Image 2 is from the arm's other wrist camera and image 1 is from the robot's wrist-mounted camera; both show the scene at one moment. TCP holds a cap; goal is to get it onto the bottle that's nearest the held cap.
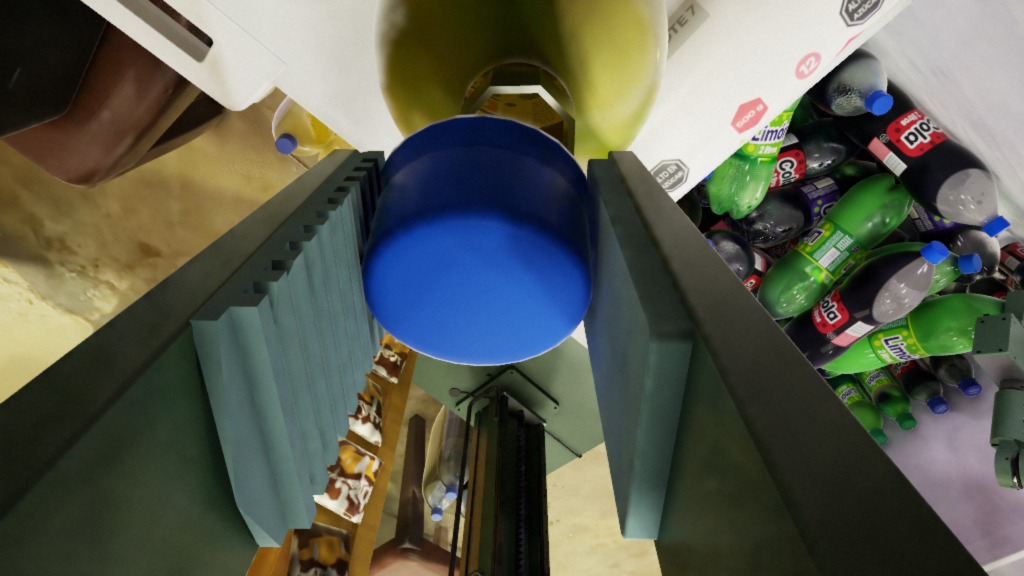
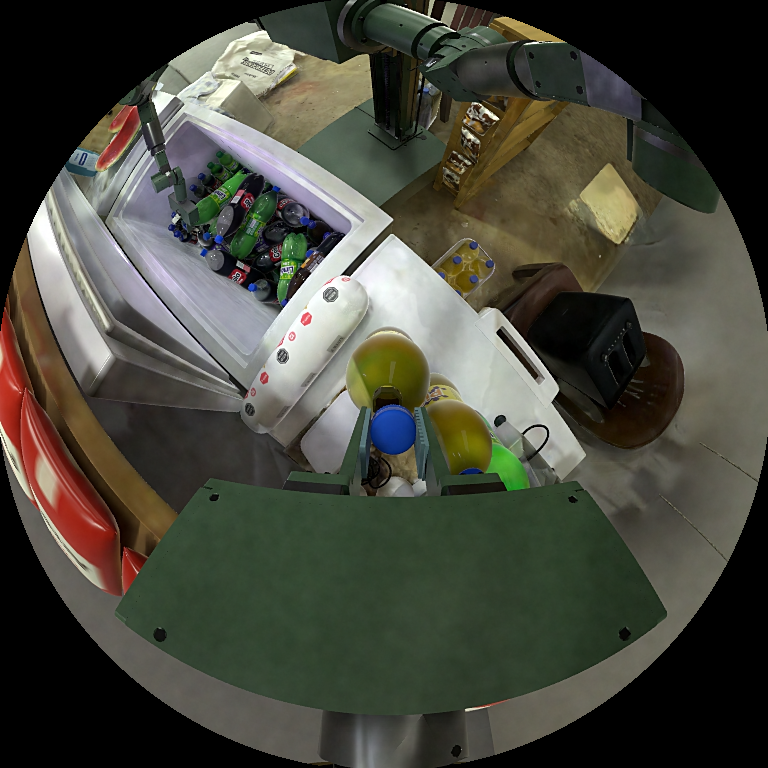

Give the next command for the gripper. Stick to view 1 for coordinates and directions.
Swing the cap's tail end 13.2° nearer to the camera, pivoting on its leading end. Shift the cap 4.4 mm to the right and 2.3 mm further from the camera. Then push it straight on.
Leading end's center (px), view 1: (483, 210)
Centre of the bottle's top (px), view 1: (515, 145)
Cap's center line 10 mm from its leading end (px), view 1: (480, 256)
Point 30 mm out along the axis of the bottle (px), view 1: (512, 210)
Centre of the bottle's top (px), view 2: (387, 405)
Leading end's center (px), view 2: (393, 427)
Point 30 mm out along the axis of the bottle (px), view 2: (387, 420)
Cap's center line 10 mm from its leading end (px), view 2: (393, 430)
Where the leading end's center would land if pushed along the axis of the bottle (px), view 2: (392, 408)
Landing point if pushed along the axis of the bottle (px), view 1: (494, 132)
